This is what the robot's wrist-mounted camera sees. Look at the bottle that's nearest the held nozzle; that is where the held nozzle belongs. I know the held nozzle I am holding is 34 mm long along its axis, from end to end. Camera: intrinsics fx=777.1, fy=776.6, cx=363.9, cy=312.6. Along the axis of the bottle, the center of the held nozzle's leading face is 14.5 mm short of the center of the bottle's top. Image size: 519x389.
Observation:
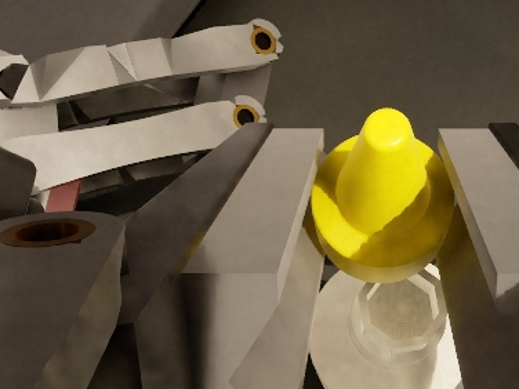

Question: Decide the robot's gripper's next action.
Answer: Move the held nozzle 4.2 mm right and 10.4 mm toward the bottom of the picture. Then guide it straight on.
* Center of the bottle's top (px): (402, 304)
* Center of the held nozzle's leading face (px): (381, 221)
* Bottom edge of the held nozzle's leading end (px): (381, 284)
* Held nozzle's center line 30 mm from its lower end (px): (386, 142)
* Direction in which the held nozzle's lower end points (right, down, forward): [0.00, 0.19, 0.98]
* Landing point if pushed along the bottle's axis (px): (377, 244)
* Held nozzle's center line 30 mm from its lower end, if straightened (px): (392, 150)
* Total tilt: 2°
